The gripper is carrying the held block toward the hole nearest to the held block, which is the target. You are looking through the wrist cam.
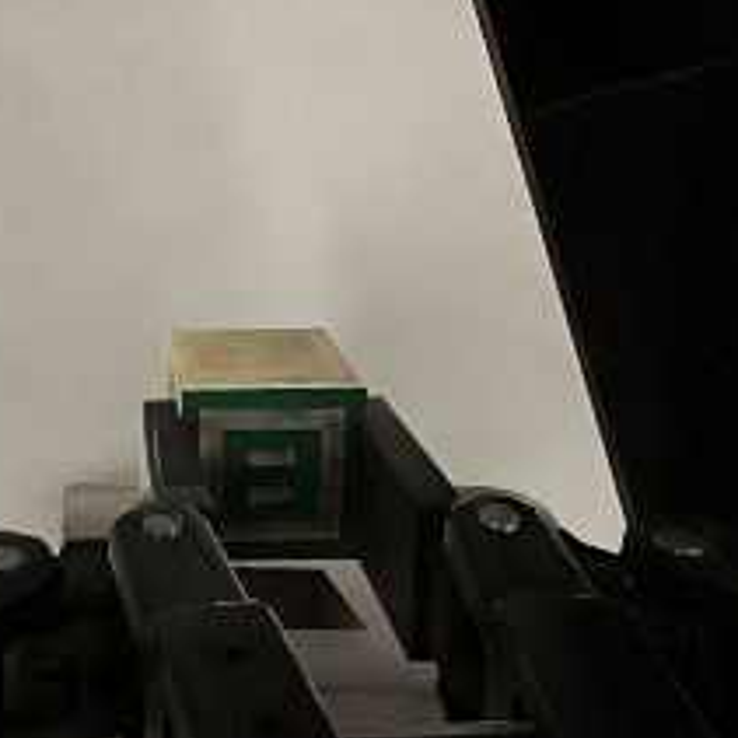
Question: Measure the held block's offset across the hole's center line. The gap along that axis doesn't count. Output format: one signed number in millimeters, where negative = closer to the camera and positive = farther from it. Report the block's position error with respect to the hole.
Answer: 7
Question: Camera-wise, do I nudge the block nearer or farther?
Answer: nearer
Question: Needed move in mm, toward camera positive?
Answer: 7 mm
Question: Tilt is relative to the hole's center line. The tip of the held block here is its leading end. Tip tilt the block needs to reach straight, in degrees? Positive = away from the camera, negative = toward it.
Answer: -15°
